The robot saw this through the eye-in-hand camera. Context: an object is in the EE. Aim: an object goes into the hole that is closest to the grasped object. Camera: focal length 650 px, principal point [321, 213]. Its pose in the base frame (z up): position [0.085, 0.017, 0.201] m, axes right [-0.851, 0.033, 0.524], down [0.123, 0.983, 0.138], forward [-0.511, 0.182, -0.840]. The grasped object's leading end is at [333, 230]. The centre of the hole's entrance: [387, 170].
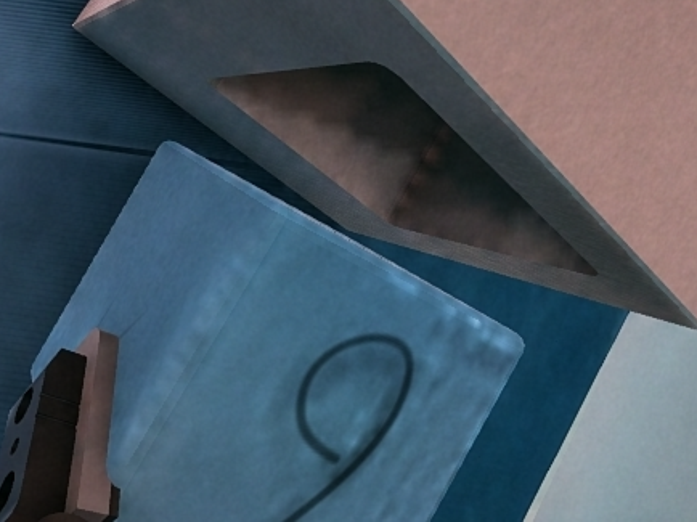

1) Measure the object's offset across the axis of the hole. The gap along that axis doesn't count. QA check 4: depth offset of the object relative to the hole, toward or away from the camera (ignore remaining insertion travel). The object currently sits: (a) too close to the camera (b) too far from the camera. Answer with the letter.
b

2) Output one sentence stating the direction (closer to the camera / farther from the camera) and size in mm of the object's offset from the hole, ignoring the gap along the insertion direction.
The object is 3.0 mm farther from the camera.

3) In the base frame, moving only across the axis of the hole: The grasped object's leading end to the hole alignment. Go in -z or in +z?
+z

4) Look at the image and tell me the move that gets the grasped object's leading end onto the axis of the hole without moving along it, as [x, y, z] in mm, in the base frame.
[-1.3, 1.0, 4.7]

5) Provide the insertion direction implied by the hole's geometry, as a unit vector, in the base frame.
[-0.62, -0.79, 0.00]

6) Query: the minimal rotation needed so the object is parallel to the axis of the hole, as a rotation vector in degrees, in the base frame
[6, -5, -6]

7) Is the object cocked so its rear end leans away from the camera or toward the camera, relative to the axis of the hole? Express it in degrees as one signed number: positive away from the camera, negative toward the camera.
10

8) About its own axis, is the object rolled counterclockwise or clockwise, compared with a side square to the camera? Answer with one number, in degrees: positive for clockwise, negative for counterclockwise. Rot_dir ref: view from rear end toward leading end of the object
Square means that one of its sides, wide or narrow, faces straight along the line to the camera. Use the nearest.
32

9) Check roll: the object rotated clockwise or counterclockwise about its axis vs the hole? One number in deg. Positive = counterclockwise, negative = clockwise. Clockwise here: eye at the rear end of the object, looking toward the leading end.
1
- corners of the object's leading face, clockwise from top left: [163, 135], [362, 245], [536, 343], [275, 201]
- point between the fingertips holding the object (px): [237, 409]
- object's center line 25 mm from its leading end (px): [280, 325]
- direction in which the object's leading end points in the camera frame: [0.49, -0.87, 0.01]
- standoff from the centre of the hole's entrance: 17.8 mm
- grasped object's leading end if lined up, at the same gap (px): [349, 237]
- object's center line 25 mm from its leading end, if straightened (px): [277, 326]
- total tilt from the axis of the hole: 10 degrees
